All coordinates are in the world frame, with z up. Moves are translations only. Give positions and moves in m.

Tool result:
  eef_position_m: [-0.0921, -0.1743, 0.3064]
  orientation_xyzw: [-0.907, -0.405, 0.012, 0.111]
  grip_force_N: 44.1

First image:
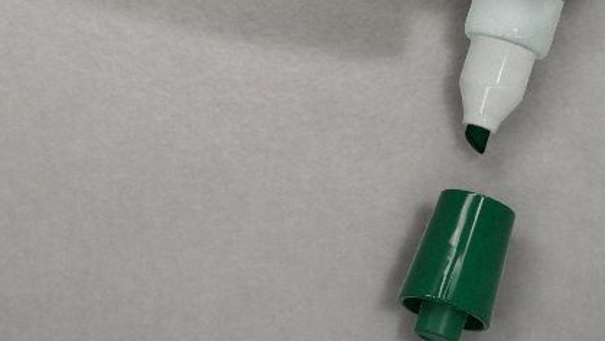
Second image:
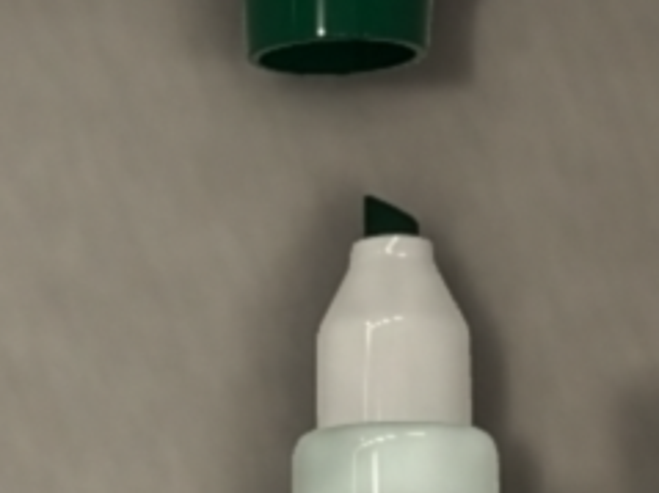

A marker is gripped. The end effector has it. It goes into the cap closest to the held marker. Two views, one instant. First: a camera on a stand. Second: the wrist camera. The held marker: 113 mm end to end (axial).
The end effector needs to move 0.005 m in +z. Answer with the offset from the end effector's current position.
[0.0000, 0.0000, 0.0050]
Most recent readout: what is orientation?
[-0.907, -0.405, 0.012, 0.111]
